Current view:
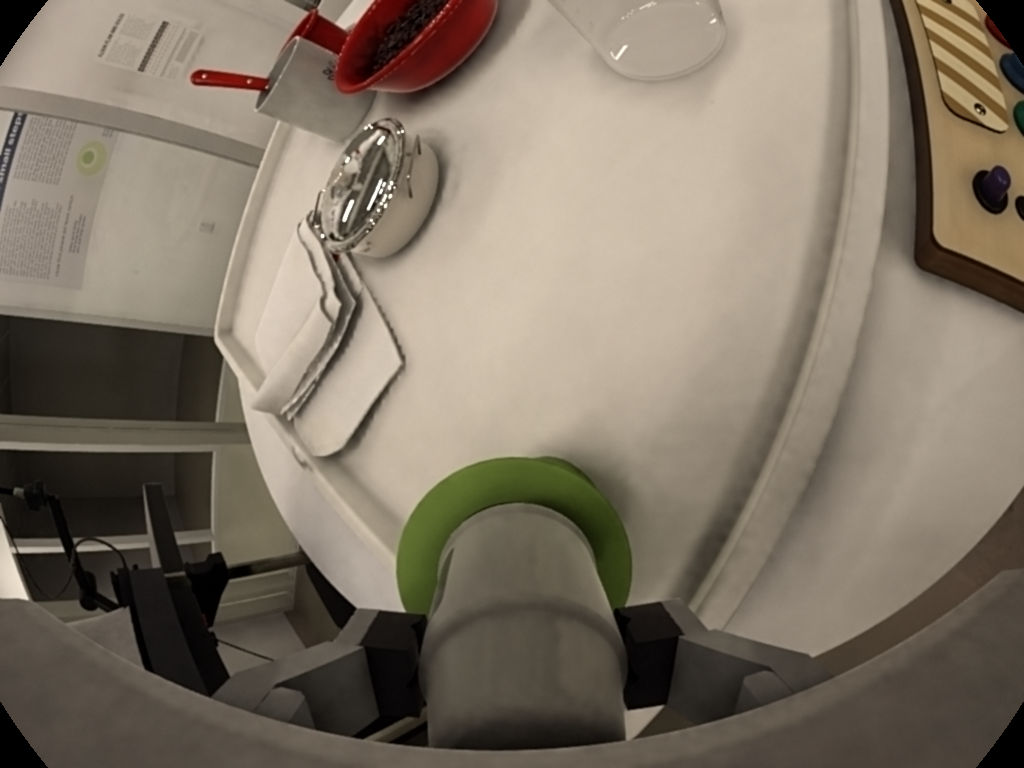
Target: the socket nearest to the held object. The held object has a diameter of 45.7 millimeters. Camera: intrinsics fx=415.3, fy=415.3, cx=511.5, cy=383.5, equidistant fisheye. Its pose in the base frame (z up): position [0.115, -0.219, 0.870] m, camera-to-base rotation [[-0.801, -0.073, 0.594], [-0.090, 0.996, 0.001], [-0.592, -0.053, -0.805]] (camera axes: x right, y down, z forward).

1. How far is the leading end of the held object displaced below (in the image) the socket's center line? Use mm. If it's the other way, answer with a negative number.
-1
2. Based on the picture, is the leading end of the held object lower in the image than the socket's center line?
no
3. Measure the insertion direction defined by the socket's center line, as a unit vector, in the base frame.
[0.56, 0.23, -0.79]
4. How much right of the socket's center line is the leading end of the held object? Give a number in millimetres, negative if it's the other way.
1
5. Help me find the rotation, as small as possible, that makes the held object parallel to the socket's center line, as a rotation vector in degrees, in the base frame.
[9, 2, 7]
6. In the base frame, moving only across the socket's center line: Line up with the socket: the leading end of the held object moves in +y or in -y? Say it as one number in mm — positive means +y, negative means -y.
1
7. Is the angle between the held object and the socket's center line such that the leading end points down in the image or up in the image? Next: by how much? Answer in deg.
up, 11.8 deg
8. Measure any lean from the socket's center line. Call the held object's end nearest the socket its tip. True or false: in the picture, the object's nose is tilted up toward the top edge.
True
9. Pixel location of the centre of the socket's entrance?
(514, 575)
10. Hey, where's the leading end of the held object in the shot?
(517, 576)
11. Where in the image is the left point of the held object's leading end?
(439, 574)
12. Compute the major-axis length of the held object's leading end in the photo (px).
156 px
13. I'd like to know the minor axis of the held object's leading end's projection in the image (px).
136 px
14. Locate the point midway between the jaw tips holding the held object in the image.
(520, 636)
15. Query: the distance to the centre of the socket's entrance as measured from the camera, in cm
13.2 cm
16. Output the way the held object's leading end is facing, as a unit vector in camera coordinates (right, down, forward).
[-0.01, 0.03, 1.00]
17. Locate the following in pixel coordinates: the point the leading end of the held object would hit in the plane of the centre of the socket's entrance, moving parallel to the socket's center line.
(517, 571)
